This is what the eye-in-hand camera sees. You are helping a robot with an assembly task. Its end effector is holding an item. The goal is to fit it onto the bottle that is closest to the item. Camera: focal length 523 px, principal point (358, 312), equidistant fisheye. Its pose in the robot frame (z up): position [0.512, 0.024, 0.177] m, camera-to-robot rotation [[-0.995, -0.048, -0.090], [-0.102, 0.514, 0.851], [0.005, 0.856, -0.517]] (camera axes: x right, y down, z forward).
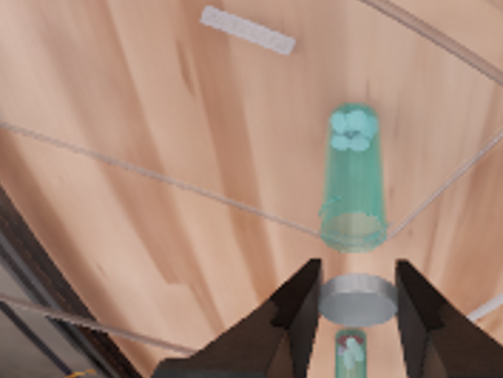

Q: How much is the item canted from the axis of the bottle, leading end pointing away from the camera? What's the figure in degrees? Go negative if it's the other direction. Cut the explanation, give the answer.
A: -4
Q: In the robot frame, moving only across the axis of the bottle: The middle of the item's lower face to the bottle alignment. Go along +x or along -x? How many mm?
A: +x, 3 mm
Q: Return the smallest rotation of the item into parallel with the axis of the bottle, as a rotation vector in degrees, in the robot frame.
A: [4, -1, 0]
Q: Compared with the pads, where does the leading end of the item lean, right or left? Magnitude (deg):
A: Unclear from this view: probably between 16° left and 18° right. A closer look or another angle would help.
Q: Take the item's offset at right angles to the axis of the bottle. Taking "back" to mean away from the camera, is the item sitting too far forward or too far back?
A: too far back
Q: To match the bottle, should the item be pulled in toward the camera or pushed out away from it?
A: Pulled in
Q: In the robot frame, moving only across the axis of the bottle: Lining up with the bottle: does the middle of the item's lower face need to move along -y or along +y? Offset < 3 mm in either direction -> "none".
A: -y
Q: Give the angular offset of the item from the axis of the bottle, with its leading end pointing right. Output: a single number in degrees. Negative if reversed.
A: 1
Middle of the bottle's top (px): (353, 233)
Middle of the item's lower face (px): (358, 293)
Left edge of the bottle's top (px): (319, 233)
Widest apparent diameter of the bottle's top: 68 px
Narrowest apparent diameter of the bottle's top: 43 px
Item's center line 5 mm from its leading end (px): (358, 306)
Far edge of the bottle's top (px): (353, 254)
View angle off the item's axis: 61°
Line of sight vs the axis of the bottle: 50°
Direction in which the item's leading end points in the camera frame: [0.01, -0.89, 0.46]
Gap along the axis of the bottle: 16 mm
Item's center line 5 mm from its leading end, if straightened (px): (358, 305)
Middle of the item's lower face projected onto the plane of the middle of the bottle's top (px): (358, 254)
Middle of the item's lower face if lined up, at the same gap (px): (353, 273)
